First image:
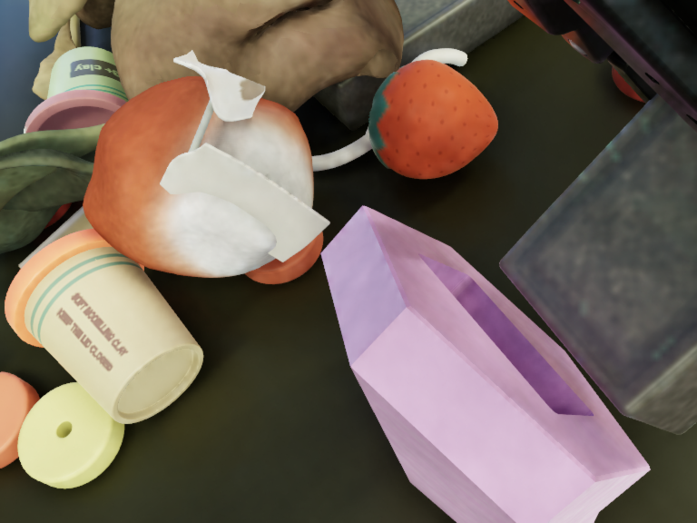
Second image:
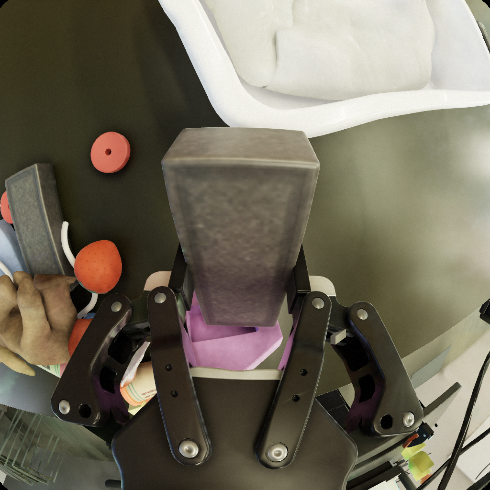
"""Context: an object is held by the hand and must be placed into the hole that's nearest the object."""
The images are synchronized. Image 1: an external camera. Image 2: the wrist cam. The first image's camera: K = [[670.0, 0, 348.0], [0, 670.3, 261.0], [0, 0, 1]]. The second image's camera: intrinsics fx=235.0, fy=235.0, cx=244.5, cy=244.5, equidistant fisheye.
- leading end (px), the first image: (581, 347)
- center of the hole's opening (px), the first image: (505, 333)
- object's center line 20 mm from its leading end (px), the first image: (644, 287)
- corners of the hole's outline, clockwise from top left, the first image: (416, 252), (468, 274), (595, 416), (555, 413)
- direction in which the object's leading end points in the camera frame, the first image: [-0.60, 0.73, 0.33]
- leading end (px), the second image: (240, 309)
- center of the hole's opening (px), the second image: (220, 319)
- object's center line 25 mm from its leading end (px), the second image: (240, 292)
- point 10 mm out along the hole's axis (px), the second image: (219, 313)
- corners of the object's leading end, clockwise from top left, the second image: (209, 291), (273, 293), (275, 327), (205, 325)
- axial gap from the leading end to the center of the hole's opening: 11.8 mm
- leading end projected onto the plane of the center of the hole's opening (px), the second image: (241, 316)
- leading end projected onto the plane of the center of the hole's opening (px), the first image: (545, 380)
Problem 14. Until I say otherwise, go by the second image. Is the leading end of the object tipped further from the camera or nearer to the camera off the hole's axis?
further
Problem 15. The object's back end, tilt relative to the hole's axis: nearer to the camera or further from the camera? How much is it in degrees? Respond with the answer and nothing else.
3° nearer
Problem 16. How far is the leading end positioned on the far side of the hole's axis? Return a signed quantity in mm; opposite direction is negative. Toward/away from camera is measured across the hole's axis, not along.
+0.6
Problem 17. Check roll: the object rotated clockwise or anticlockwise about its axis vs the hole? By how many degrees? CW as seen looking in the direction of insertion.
13° clockwise
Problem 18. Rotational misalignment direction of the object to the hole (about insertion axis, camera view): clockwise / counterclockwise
clockwise
